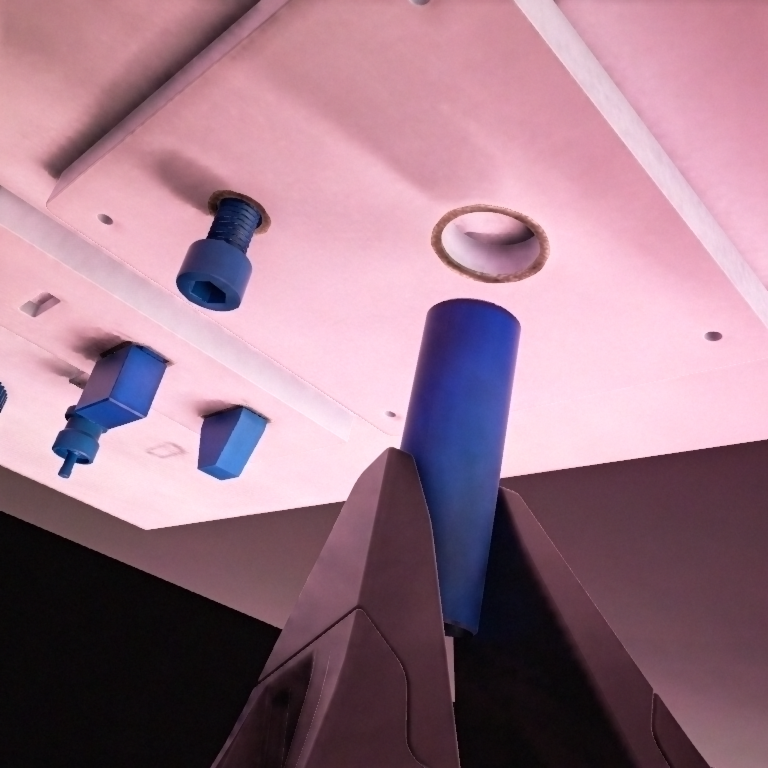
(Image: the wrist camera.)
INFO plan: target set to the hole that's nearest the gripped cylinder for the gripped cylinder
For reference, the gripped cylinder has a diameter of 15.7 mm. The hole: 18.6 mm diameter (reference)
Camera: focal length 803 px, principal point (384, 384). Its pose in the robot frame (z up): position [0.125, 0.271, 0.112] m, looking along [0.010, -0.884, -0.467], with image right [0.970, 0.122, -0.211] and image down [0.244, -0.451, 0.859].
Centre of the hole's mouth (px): (489, 245)
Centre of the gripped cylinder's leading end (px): (473, 321)
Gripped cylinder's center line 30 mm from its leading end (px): (443, 494)
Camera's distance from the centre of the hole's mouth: 15.4 cm
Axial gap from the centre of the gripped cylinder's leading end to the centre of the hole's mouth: 0.0228 m
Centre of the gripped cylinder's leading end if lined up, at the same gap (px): (470, 348)
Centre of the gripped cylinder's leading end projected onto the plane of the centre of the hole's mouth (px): (494, 216)
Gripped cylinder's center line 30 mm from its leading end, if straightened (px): (441, 489)
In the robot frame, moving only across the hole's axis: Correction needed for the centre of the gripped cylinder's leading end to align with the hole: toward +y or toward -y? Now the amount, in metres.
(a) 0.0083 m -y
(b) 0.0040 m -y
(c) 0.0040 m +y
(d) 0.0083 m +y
a
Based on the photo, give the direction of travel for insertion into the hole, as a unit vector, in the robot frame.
[0.00, 0.00, -1.00]
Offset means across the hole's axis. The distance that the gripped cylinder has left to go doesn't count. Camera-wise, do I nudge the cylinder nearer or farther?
farther
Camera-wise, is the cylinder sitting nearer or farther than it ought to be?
nearer
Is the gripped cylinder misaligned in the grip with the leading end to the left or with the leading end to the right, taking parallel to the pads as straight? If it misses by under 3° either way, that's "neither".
neither
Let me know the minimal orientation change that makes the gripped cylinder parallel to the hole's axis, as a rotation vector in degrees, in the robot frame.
[-4, -2, 0]
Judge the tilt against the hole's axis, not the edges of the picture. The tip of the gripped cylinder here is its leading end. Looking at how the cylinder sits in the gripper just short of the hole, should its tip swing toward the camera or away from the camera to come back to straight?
Its tip should swing 4° away from the camera.
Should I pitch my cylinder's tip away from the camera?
Yes.
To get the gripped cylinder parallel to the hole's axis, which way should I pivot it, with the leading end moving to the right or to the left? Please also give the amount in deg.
Right, 1°
